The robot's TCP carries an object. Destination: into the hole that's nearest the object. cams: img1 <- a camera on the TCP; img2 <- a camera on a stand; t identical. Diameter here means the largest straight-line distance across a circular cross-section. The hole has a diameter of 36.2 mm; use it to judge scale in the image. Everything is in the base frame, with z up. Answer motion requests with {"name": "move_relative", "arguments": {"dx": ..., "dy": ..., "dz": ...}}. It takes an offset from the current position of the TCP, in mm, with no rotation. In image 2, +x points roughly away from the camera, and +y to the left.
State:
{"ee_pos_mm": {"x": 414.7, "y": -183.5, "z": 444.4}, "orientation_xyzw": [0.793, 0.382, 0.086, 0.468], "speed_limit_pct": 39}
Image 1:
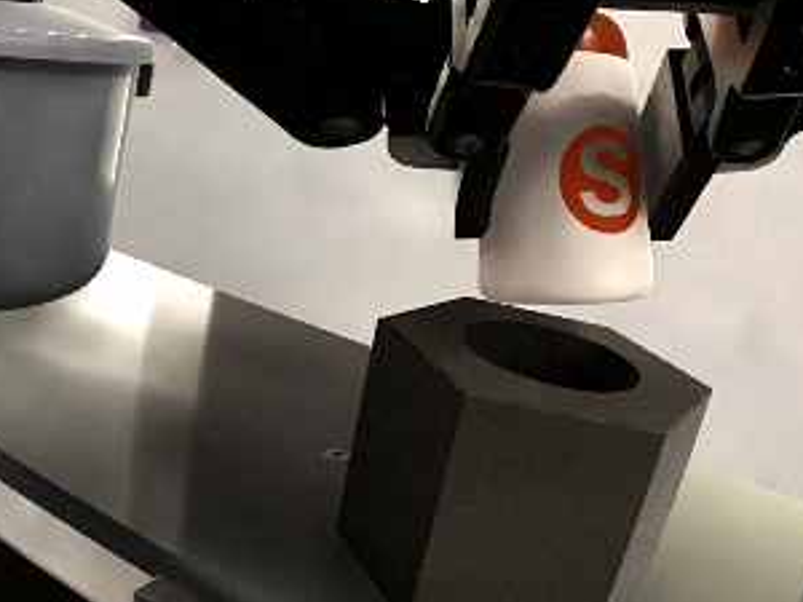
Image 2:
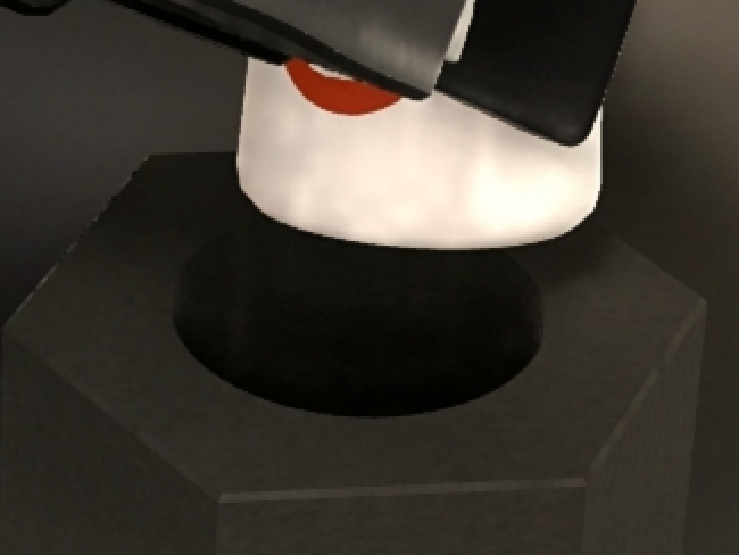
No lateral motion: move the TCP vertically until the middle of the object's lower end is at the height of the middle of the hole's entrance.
{"name": "move_relative", "arguments": {"dx": 0.0, "dy": 0.0, "dz": -9.7}}
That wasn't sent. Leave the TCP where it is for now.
{"name": "move_relative", "arguments": {"dx": 0.0, "dy": 0.0, "dz": 0.0}}
